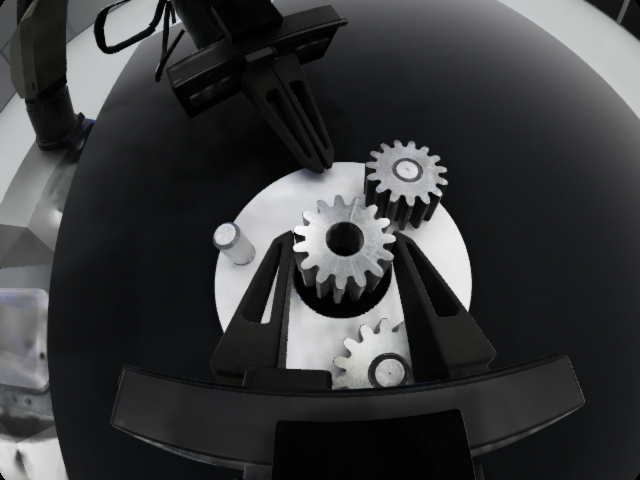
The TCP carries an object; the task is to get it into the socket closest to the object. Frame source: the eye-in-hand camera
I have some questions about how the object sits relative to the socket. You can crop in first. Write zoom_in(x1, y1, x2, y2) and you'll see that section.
zoom_in(260, 180, 450, 370)
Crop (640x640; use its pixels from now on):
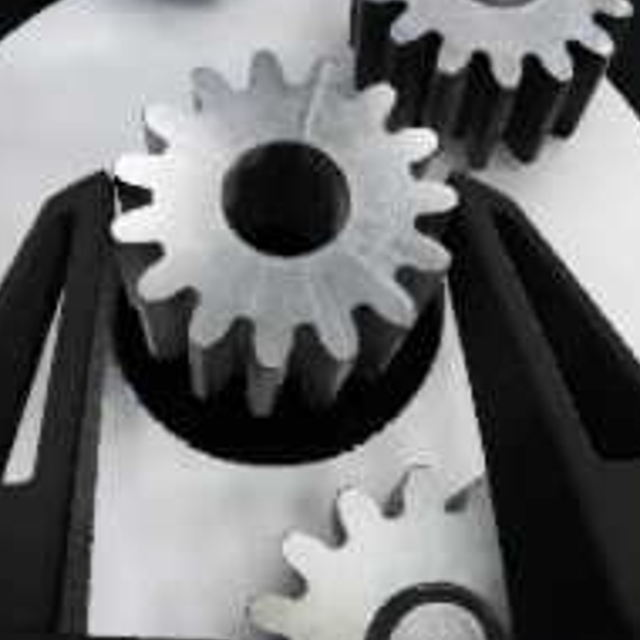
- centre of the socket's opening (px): [274, 297]
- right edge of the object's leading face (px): [415, 263]
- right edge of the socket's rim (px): [442, 280]
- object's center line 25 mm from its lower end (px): [285, 201]
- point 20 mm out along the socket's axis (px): [269, 247]
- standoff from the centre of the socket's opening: 3.7 mm
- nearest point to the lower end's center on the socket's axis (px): [273, 289]
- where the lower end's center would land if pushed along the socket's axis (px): [274, 281]
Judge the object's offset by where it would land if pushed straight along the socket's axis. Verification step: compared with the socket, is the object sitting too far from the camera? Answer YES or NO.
YES
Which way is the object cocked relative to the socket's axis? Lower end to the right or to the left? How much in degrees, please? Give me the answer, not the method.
left, 5°
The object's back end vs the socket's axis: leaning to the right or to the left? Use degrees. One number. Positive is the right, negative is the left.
+5
